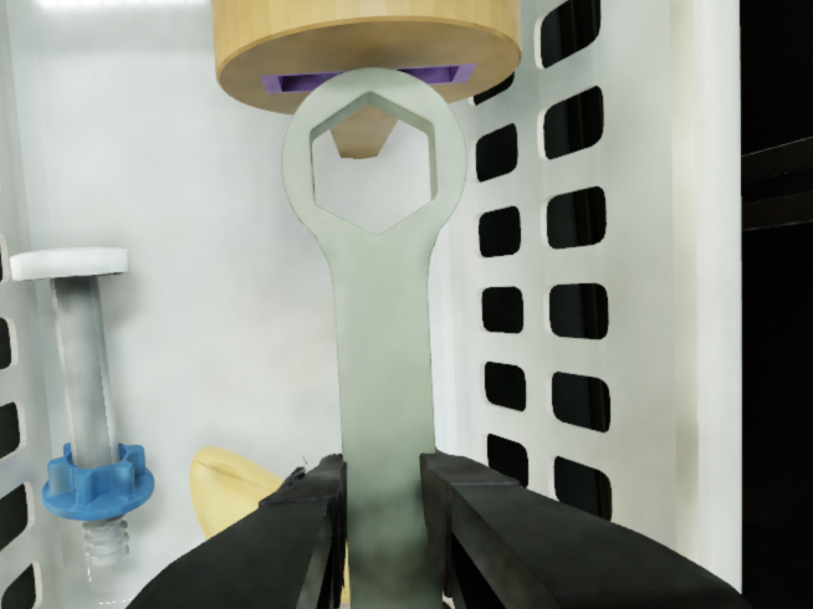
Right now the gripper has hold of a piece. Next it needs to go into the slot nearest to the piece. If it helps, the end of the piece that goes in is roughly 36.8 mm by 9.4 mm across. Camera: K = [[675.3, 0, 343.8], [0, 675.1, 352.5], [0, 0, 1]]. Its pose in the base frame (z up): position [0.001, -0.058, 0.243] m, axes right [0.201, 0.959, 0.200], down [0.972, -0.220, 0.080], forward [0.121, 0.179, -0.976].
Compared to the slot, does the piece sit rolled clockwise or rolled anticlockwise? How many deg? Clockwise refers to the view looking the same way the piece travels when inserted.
clockwise, 1 degree

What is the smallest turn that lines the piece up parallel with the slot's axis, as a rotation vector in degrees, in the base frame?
[0, 0, 0]

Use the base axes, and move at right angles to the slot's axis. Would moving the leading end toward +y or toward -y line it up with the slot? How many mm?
+y, 2.8 mm

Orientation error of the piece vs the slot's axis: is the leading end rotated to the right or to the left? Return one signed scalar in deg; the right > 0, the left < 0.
0

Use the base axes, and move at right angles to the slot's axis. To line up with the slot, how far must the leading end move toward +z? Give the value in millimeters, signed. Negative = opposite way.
-12.3

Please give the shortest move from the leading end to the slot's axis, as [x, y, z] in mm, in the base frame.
[0.4, 2.8, -12.3]

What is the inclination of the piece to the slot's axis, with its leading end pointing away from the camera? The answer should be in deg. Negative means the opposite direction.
0

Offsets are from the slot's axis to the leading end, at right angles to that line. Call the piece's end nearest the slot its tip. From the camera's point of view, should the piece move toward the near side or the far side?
Toward the far side.

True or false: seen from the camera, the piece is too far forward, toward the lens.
True
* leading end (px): (369, 74)
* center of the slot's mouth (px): (367, 79)
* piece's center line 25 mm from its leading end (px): (374, 200)
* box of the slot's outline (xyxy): [277, 65, 460, 91]
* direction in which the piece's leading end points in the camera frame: [-0.05, -1.00, -0.09]
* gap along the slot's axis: 2.8 mm
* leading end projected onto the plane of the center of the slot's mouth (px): (368, 59)
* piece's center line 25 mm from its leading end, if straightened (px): (375, 200)
